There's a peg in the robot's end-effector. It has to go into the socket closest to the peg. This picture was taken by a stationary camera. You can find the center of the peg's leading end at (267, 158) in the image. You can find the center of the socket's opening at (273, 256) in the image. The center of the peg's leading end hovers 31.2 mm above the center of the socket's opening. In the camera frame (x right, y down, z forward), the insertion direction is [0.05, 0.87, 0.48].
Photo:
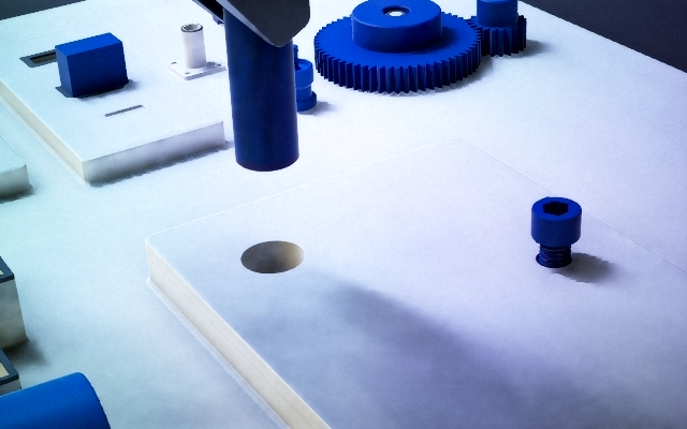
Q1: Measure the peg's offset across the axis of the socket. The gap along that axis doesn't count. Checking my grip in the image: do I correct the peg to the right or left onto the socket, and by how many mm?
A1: Left, 0.8 mm

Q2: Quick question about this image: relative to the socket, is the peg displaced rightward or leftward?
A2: It's displaced rightward.

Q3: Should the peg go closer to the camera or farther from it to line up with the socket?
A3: Farther

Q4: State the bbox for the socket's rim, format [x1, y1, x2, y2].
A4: [241, 240, 304, 273]

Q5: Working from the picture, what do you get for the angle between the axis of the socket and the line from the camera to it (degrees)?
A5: 59 deg

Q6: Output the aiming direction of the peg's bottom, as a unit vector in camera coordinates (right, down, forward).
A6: [0.04, 0.87, 0.48]

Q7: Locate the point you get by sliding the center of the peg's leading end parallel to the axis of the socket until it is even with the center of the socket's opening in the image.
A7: (277, 265)
